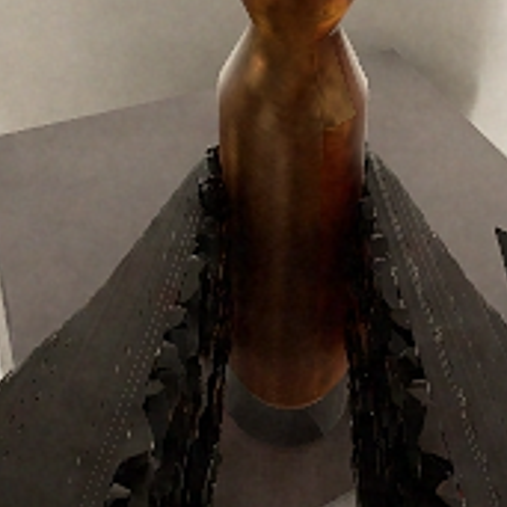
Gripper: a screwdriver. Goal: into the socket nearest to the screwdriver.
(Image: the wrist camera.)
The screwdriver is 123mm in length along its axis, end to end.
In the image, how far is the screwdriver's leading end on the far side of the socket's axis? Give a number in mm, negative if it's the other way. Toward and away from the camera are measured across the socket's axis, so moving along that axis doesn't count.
-0.3
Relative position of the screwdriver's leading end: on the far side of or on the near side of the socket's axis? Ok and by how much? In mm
0.3 mm to the near side
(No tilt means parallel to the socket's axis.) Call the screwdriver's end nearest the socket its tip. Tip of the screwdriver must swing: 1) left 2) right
1
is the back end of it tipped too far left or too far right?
left
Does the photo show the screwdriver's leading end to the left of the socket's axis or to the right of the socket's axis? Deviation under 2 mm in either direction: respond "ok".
ok
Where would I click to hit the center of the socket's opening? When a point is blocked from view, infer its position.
(283,376)
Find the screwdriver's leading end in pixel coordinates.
(288,355)
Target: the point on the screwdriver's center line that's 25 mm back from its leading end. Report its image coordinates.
(291,219)
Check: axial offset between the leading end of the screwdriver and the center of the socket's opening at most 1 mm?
no
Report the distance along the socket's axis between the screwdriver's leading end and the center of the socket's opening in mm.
4.7 mm
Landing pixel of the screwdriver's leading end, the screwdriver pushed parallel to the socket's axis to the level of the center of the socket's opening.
(284,378)
